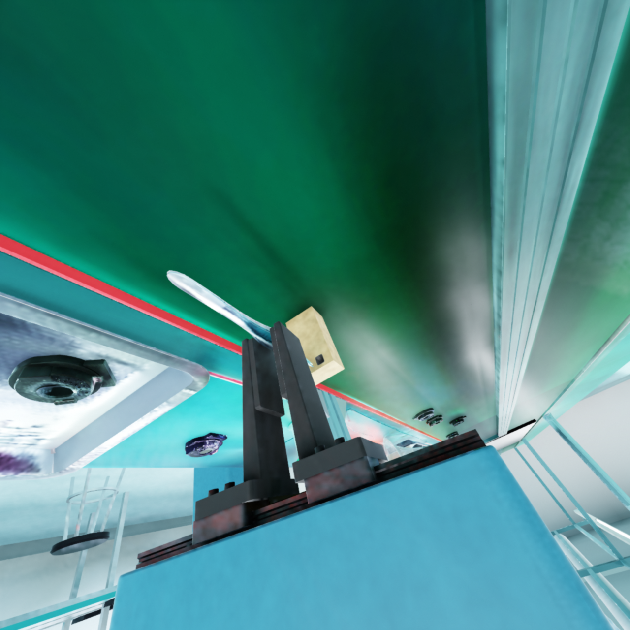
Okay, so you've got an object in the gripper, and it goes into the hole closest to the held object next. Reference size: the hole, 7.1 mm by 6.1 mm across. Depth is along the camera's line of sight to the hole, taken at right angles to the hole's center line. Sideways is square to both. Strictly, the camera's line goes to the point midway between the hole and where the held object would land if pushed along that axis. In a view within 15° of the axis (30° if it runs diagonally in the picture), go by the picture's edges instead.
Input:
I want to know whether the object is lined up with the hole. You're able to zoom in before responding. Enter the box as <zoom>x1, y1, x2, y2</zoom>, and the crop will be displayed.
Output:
<zoom>250, 320, 350, 420</zoom>
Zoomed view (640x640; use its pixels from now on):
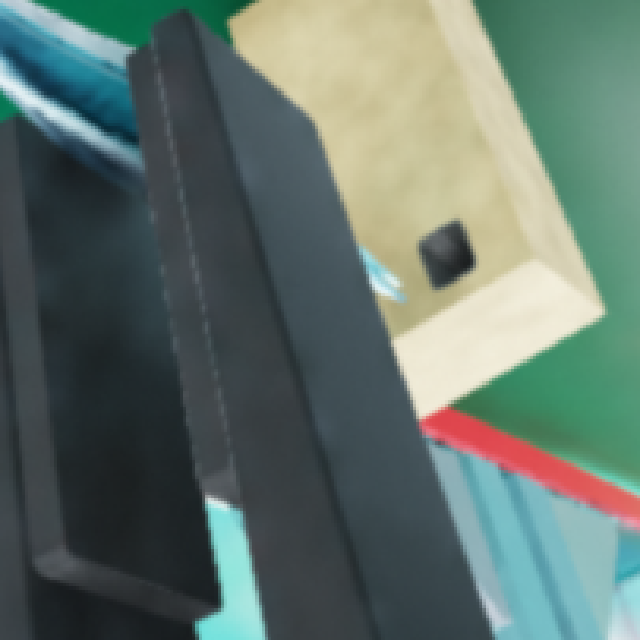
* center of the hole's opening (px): (446, 254)
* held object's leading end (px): (401, 291)
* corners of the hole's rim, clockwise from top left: (418, 243), (458, 219), (476, 266), (435, 290)
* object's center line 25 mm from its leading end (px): (305, 229)
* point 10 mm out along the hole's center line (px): (406, 225)
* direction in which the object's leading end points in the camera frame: [0.42, 0.44, 0.80]
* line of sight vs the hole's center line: 36 degrees
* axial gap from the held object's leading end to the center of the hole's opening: 1.7 mm
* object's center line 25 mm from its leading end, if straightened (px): (289, 219)
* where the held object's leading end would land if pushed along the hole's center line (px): (408, 296)
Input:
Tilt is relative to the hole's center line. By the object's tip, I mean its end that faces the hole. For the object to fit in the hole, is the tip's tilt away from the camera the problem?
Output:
Yes
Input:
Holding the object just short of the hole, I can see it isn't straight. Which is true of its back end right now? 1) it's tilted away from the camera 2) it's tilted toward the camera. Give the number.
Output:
2
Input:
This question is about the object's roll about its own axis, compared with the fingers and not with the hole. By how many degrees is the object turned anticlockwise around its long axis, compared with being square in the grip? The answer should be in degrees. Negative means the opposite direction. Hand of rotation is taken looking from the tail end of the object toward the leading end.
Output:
+1
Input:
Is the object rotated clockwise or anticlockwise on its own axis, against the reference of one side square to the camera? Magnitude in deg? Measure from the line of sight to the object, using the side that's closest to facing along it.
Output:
clockwise, 35 degrees
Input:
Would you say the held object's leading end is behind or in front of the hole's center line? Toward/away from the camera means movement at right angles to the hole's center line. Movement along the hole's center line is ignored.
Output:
behind
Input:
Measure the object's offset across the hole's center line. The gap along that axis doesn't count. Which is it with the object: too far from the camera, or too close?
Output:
Too far from the camera, 1.4 mm.
